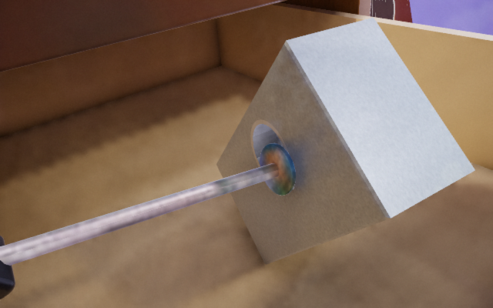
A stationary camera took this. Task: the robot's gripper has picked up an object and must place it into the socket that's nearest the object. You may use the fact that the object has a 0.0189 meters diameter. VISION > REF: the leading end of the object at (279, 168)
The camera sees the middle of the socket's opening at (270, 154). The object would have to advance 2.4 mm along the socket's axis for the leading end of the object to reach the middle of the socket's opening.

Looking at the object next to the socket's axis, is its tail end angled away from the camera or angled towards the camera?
Towards
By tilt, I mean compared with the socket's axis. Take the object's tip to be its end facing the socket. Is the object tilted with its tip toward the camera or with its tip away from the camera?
It's tilted 7° with its tip away from the camera.
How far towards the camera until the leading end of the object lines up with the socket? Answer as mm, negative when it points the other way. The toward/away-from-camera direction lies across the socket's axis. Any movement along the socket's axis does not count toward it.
-7
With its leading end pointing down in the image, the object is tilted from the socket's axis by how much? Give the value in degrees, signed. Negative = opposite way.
4
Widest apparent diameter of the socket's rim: 64 px
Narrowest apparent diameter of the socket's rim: 29 px
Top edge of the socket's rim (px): (257, 125)
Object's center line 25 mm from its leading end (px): (218, 188)
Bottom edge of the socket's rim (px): (282, 184)
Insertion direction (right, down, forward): [0.85, -0.33, 0.40]
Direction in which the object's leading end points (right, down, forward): [0.83, -0.23, 0.51]
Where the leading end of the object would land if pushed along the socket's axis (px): (284, 166)
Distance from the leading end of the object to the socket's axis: 9 mm
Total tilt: 9 degrees
